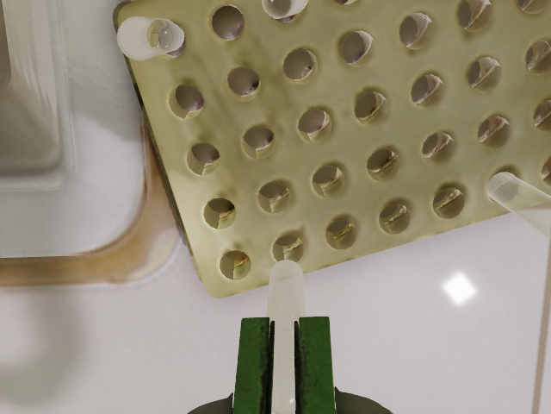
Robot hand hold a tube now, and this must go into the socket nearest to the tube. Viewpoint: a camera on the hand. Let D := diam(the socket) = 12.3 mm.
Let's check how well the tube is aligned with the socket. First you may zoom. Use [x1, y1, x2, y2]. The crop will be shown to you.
[200, 210, 350, 360]
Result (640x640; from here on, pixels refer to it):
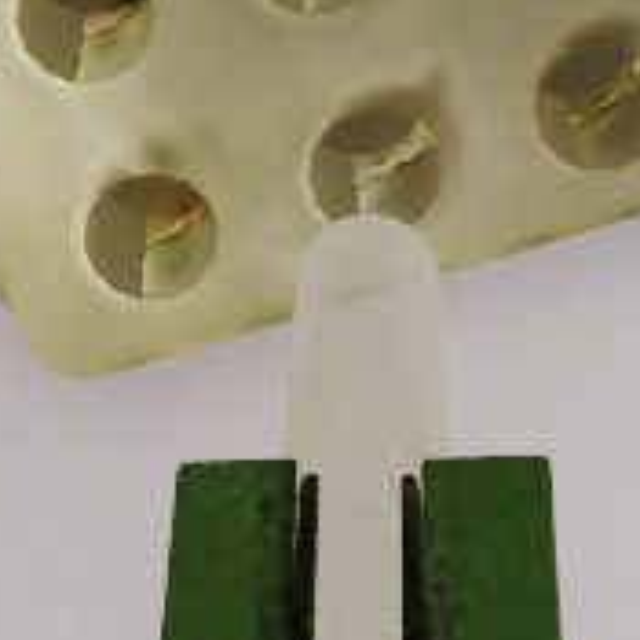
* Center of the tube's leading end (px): (368, 278)
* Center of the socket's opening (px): (375, 172)
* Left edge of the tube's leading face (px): (297, 288)
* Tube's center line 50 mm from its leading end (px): (362, 611)
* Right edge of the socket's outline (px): (443, 160)
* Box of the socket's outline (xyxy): [307, 107, 443, 236]
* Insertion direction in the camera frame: [-0.05, -0.28, 0.96]
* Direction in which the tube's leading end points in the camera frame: [0.02, -0.30, 0.95]
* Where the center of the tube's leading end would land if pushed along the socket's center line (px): (348, 155)
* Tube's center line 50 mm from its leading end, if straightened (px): (420, 599)
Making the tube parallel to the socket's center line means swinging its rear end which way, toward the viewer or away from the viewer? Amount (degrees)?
Toward, 0.2 deg
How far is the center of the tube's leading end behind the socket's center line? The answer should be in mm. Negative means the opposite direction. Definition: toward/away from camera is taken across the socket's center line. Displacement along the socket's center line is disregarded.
-2.0
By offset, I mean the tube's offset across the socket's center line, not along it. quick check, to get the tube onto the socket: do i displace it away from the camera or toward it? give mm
away from the camera, 2.0 mm
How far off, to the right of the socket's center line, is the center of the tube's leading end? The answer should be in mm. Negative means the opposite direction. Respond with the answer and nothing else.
-2.1
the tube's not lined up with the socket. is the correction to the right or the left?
to the right
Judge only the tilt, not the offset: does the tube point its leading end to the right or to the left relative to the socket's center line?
Right
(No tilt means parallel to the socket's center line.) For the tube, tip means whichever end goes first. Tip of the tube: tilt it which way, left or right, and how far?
4.1° to the left
